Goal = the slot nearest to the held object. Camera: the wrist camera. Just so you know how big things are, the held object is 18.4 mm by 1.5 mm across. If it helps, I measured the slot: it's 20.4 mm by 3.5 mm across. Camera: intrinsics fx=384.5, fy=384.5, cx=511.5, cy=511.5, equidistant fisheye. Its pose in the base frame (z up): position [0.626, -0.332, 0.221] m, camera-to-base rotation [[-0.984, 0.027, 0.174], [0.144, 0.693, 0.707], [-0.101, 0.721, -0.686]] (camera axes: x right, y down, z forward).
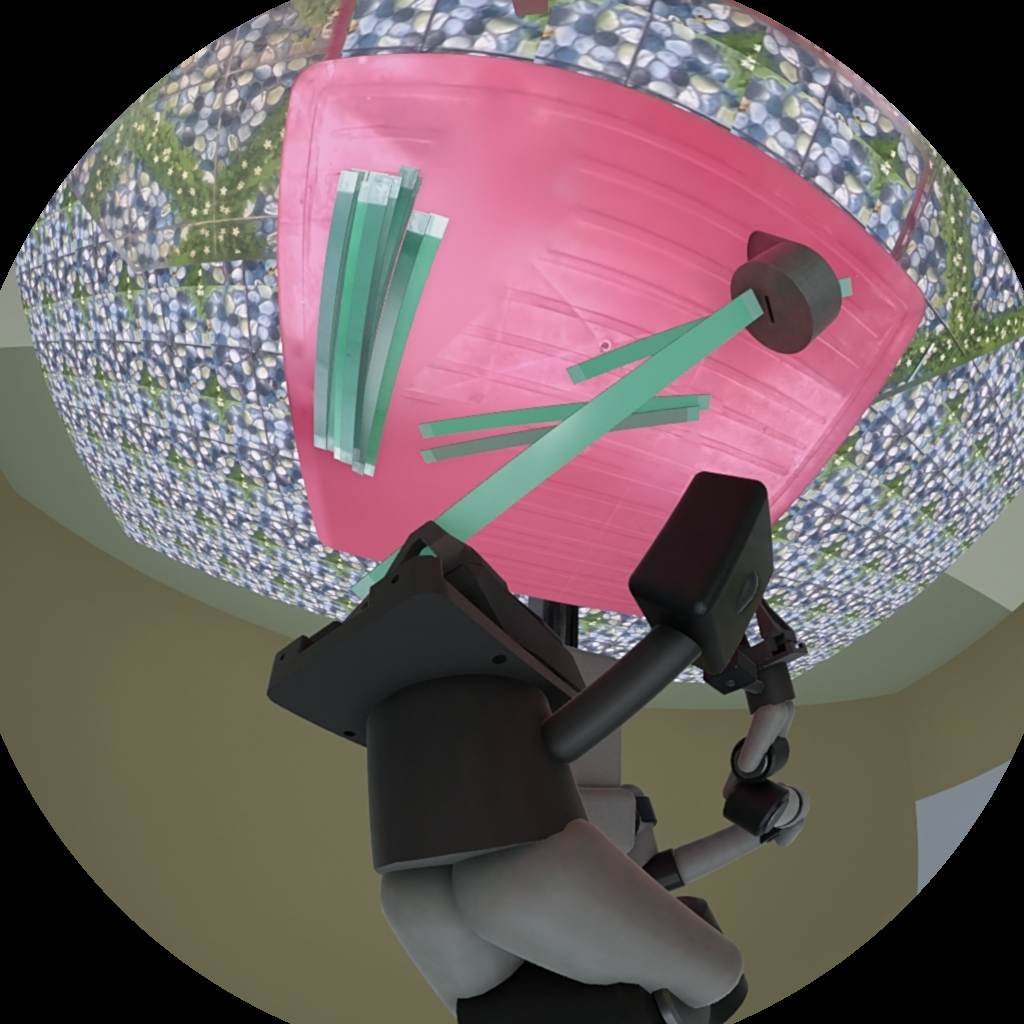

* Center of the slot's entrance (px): (769, 309)
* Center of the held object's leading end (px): (756, 301)
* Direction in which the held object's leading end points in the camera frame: [0.79, -0.61, -0.01]
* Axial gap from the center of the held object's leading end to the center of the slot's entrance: 8.4 mm
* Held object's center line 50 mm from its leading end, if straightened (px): (712, 332)
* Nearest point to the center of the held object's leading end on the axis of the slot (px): (763, 314)
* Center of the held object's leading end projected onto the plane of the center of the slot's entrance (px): (763, 296)

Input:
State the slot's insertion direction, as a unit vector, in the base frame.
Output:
[-0.80, -0.33, -0.50]

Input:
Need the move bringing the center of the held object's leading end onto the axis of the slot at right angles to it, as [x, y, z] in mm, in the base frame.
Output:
[-4.9, 8.0, 2.7]

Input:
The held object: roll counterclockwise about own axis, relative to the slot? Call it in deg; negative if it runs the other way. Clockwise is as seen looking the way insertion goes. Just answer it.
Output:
+16

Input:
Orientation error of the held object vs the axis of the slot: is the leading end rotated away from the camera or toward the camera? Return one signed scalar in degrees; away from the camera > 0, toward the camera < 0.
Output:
+1

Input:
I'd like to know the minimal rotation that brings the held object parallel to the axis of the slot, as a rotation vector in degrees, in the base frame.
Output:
[-1, 1, 0]

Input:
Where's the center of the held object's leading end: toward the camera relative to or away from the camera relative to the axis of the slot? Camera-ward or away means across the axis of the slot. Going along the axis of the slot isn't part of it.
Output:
Toward

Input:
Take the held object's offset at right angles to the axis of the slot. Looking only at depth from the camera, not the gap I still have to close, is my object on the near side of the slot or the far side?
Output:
It's on the near side.

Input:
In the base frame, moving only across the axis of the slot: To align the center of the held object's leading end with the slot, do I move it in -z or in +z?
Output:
+z
